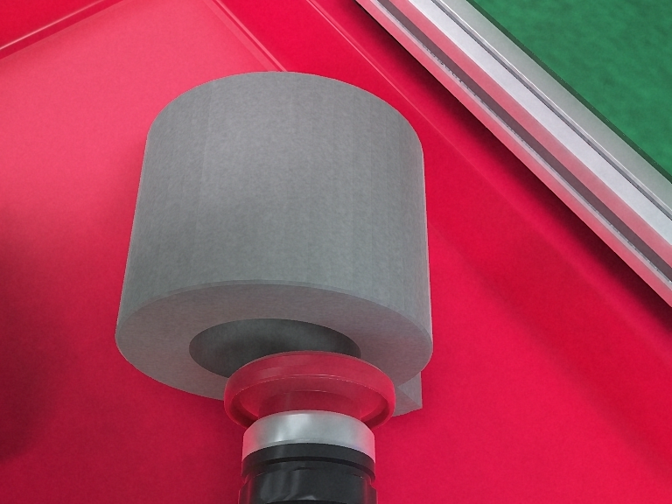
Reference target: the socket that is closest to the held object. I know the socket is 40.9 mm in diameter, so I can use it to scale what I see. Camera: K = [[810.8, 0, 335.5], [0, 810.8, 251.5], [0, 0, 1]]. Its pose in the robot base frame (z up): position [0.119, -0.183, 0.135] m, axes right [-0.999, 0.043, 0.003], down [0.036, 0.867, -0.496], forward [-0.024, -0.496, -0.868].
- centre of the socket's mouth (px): [275, 354]
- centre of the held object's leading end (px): [310, 378]
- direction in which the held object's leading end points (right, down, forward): [0.00, -0.84, 0.55]
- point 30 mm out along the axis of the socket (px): [268, 481]
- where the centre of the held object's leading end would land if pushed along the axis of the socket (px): [311, 353]
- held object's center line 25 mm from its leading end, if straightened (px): [306, 487]
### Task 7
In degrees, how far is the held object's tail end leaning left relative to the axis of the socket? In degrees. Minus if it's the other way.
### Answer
-1
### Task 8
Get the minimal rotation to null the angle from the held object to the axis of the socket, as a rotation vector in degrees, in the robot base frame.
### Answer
[-3, 0, -1]
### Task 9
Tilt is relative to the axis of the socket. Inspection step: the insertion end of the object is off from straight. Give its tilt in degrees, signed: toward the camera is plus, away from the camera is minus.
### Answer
-3°
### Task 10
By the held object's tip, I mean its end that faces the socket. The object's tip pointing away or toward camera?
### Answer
away
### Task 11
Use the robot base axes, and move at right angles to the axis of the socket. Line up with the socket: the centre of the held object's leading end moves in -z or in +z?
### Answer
-z
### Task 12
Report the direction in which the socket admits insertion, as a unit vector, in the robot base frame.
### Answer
[-0.06, -1.00, 0.00]
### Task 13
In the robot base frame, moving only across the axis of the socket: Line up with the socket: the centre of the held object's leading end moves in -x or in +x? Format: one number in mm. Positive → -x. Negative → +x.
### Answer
-8.5
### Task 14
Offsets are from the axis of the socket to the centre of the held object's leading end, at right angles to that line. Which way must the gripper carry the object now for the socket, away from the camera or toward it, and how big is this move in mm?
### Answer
Away from the camera, 2.0 mm.
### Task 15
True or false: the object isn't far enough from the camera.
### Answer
True
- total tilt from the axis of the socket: 4°
